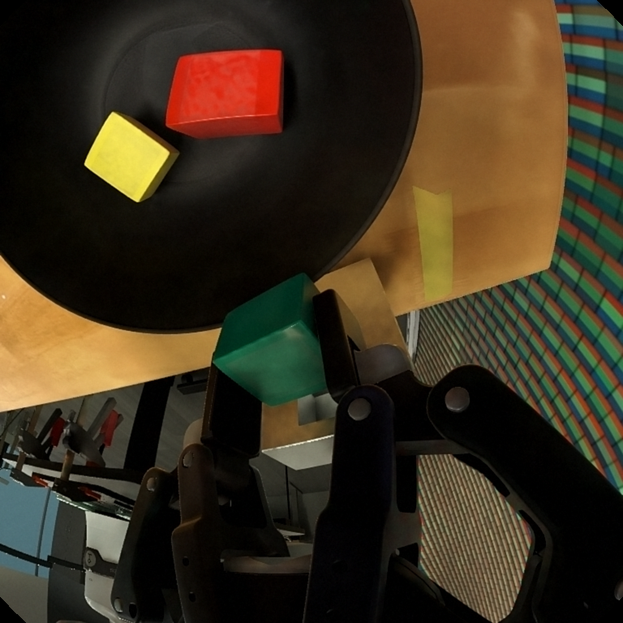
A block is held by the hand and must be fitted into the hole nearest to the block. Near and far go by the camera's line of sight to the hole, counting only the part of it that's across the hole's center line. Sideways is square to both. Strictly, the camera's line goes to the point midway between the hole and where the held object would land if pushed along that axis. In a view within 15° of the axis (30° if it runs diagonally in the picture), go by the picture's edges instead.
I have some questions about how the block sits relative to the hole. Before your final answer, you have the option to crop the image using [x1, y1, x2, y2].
[220, 240, 430, 450]
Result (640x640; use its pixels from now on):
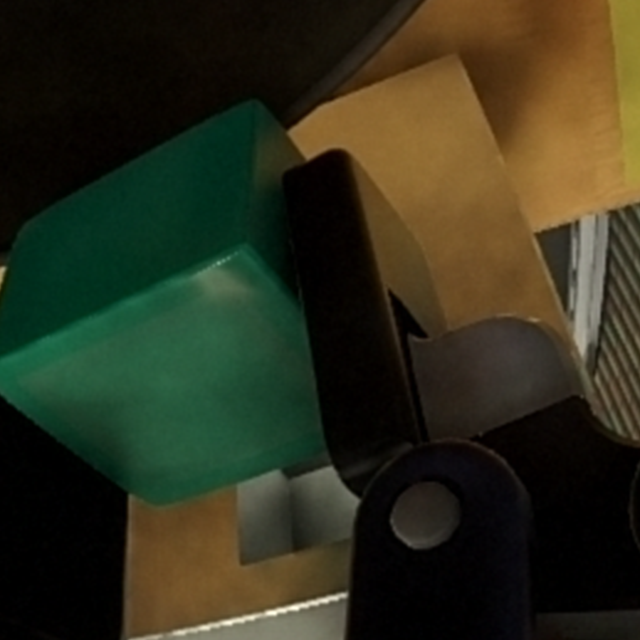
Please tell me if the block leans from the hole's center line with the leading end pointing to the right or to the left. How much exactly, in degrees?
Right, 3.5°
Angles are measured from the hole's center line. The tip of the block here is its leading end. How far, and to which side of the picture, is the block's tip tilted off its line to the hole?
3.5° to the right
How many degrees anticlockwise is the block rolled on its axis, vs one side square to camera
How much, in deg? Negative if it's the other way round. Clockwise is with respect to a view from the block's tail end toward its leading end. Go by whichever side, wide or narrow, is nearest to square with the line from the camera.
-30.2
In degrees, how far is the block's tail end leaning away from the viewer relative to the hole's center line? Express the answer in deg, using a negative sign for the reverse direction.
5.7
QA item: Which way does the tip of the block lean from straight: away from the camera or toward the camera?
The tip leans 5.7° toward the camera.
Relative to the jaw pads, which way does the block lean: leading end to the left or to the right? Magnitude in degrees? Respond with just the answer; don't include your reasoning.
Left, 1.3°
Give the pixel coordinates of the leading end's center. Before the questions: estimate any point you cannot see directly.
(278, 399)
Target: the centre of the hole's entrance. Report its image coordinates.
(354, 454)
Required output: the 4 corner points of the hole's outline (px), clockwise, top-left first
(231, 419), (460, 343), (499, 492), (239, 566)
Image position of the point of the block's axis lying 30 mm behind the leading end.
(136, 247)
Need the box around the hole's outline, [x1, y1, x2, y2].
[231, 343, 499, 566]
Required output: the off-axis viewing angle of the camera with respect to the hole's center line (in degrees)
35.1°
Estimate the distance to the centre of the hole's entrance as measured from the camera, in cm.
12.5 cm
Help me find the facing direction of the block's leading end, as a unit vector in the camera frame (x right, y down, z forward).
[0.50, 0.66, 0.56]
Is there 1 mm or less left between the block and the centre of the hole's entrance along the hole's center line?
No
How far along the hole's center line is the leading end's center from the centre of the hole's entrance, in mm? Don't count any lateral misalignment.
17 mm
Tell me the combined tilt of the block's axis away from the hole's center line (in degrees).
6.7°
